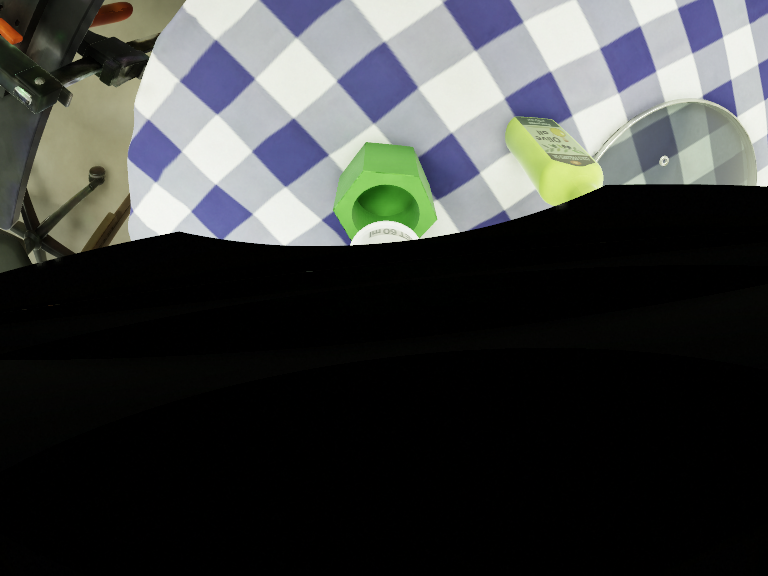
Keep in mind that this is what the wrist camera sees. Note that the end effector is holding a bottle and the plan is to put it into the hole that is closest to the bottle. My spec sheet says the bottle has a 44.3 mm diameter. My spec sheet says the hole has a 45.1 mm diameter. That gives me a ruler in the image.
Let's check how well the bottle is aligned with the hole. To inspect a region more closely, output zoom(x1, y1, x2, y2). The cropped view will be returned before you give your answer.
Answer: zoom(320, 130, 510, 320)
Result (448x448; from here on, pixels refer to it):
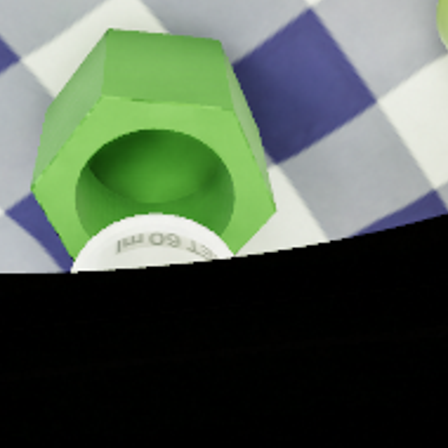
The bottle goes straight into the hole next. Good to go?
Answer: Not yet. Swing the bottle's back end 13° to the far side, pivoting on its leading end. Move the bottle 5 mm to the near side. Then guide it straight in.
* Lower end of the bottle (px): (155, 297)
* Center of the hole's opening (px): (154, 200)
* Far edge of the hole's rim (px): (156, 265)
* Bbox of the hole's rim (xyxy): [74, 128, 234, 265]
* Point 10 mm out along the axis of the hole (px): (155, 219)
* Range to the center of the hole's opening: 25.7 cm
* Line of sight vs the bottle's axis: 25°
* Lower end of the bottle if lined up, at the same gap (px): (156, 281)
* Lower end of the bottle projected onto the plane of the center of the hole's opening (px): (154, 214)
